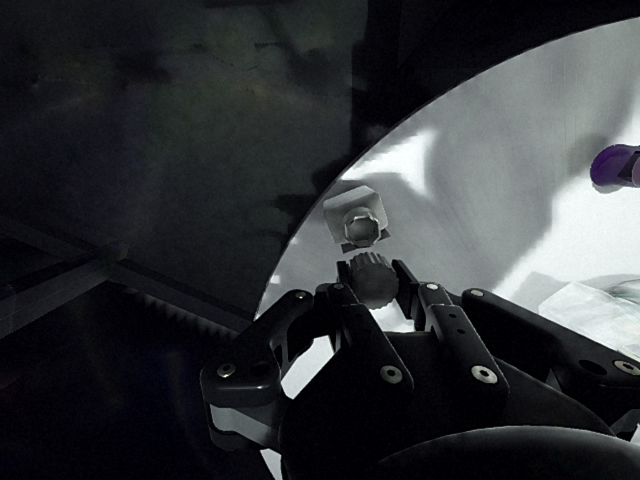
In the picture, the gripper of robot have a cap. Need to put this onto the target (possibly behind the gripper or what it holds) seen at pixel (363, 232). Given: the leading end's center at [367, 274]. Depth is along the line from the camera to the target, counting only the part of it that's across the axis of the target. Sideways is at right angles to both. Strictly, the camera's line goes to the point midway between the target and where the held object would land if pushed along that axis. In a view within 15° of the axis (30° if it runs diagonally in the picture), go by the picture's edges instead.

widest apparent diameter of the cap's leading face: 49 px
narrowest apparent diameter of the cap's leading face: 44 px
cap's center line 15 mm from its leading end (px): [371, 284]
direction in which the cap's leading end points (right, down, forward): [-0.01, -0.30, 0.95]
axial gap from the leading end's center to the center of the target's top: 30.3 mm
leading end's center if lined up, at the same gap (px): [371, 245]
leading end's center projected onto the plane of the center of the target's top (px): [360, 257]
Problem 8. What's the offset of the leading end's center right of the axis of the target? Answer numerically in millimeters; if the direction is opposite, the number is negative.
-10.4
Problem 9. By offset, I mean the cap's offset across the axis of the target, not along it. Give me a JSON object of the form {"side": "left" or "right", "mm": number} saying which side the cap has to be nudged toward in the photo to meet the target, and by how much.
{"side": "right", "mm": 10.4}
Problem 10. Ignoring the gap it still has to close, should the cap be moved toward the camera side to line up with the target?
Yes
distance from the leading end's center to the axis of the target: 20.7 mm
